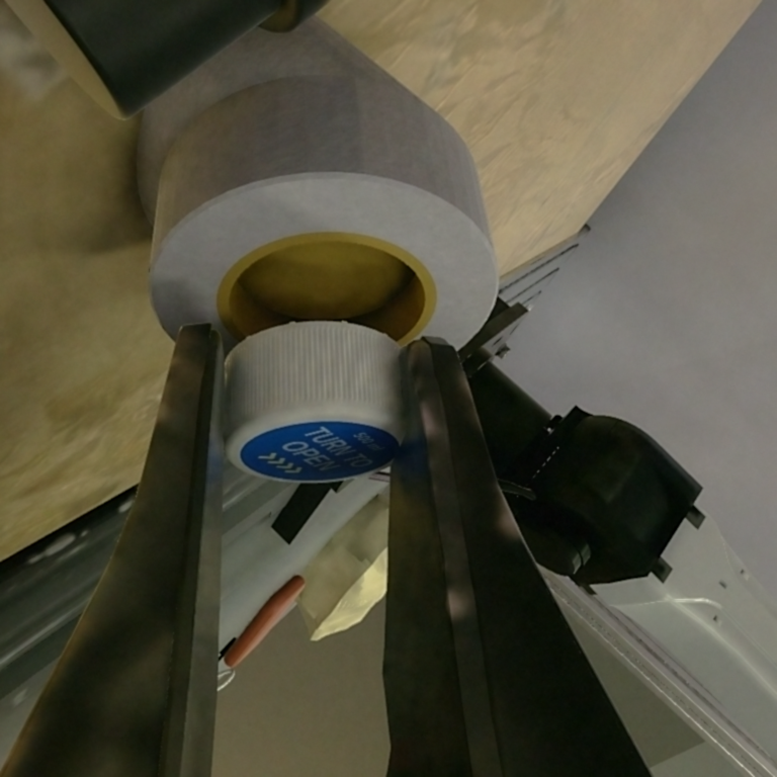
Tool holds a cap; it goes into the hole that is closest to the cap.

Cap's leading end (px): [316, 368]
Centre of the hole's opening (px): [328, 308]
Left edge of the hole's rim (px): [229, 311]
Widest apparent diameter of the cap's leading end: 183 px
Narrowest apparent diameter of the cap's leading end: 88 px
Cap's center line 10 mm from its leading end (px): [319, 423]
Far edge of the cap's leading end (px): [319, 407]
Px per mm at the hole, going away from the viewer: 3.8
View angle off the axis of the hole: 53°
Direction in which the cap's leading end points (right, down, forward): [-0.09, -0.89, 0.45]
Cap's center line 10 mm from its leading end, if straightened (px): [318, 421]
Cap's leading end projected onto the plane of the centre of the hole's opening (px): [315, 338]
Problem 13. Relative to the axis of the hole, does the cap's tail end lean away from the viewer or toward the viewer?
Away
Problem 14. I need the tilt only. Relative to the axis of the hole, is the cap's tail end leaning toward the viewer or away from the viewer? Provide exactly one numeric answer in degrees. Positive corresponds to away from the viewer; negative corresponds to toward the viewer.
+3
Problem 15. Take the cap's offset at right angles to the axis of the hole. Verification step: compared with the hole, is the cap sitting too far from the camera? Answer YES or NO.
YES
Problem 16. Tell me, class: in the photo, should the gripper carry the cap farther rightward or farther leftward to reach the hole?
It should carry it farther rightward.
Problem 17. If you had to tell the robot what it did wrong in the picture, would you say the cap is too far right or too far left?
I'd say it's too far left.
